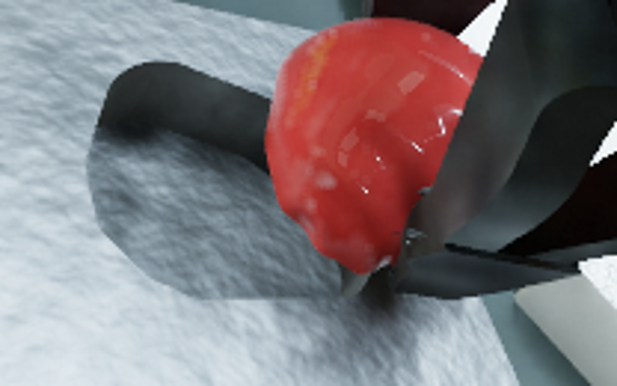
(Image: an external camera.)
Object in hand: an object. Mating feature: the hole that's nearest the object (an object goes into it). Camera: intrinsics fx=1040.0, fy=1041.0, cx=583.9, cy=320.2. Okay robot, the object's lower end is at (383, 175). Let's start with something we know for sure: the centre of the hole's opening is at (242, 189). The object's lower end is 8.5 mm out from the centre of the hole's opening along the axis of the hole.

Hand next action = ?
Tilt the object's top 6° to the left, pivoting on its leading end. Shift the object 18 mm to the left and 17 mm nearer to the camera. Then slide it straight in.
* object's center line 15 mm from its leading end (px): (433, 131)
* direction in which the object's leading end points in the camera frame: [-0.70, 0.45, 0.56]
